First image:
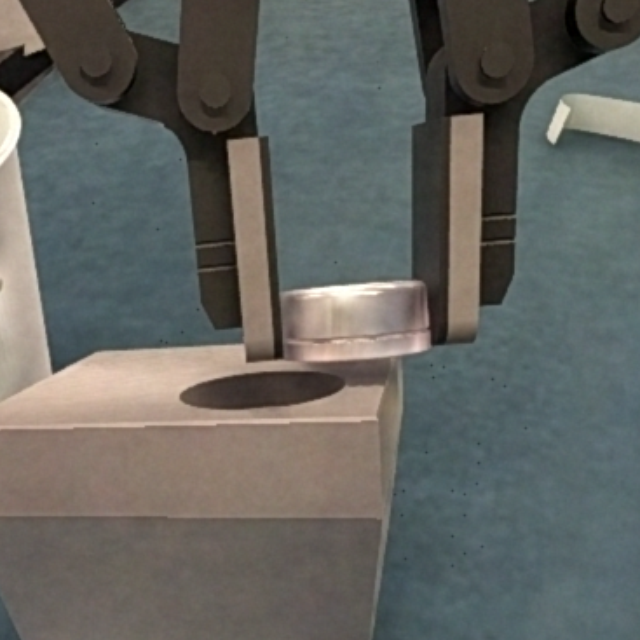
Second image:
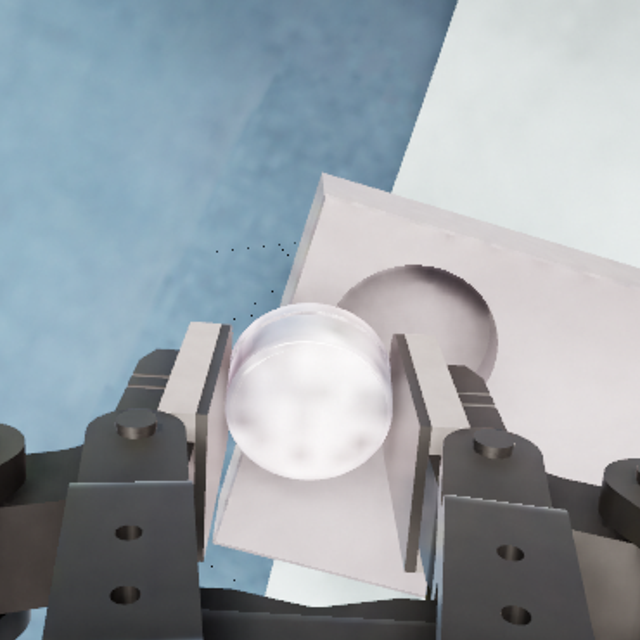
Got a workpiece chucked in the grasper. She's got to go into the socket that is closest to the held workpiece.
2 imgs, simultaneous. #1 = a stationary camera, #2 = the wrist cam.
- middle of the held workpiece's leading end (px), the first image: [352, 353]
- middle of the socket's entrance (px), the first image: [261, 388]
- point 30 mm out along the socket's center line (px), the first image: [248, 219]
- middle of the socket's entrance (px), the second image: [410, 348]
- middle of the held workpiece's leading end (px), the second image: [309, 375]
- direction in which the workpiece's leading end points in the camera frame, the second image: [0.02, -0.42, 0.91]
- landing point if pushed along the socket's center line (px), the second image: [309, 365]
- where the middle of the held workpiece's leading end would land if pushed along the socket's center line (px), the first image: [353, 375]
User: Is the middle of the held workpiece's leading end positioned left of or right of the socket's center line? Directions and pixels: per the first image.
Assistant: right
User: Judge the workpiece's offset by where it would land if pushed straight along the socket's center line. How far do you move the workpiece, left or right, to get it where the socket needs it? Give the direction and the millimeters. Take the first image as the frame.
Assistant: 17.0 mm left
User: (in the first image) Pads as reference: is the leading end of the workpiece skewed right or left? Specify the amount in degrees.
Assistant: 0 deg
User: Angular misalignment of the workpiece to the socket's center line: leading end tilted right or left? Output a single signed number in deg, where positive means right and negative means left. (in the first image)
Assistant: 0
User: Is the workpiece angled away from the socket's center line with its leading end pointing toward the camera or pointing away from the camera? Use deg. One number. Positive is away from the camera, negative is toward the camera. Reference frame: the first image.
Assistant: -6
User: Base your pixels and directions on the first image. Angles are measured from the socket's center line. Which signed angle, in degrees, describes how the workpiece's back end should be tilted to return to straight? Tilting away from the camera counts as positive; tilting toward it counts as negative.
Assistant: -6°
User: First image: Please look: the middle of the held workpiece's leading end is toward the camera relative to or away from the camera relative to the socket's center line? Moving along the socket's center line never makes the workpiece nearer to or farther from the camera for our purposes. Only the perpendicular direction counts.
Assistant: away
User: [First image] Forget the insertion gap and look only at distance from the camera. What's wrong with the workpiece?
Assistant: Too far from the camera.
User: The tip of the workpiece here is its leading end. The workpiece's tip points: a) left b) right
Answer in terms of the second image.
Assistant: b
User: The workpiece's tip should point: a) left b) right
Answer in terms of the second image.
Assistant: a
